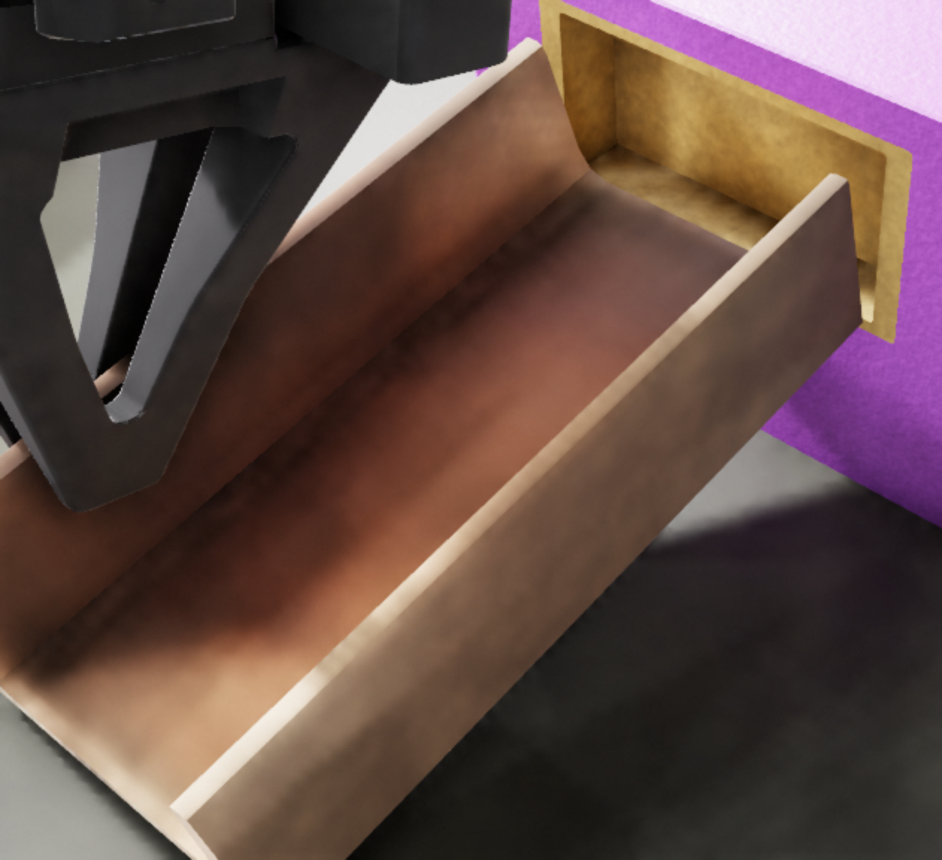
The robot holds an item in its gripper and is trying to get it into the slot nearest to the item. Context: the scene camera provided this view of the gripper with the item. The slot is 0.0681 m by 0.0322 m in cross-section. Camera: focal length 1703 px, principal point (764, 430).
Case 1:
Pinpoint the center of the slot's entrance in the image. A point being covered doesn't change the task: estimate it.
(712, 164)
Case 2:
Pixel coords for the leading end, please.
(692, 178)
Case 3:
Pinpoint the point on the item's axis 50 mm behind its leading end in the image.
(480, 369)
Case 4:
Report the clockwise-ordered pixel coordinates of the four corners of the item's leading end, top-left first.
(525, 36), (848, 179), (863, 324), (563, 177)
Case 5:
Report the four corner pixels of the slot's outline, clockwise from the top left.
(558, 11), (886, 154), (872, 323), (568, 173)
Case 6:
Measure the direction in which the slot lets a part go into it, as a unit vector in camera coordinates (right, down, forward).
[0.62, -0.51, 0.60]
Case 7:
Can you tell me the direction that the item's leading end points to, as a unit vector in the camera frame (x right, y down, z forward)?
[0.62, -0.64, 0.45]
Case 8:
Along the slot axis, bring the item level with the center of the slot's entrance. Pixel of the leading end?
(713, 164)
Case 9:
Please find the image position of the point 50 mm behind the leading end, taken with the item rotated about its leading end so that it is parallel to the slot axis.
(471, 320)
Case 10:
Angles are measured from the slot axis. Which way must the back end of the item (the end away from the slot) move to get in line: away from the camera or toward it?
Toward it
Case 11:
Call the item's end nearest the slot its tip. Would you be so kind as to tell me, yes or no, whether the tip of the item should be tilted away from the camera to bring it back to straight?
Yes
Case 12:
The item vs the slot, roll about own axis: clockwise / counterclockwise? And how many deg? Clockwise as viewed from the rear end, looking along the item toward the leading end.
Counterclockwise, 0.7°
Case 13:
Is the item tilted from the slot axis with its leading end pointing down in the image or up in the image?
Up
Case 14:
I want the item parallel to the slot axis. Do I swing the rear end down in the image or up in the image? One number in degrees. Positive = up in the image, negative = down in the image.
8.0
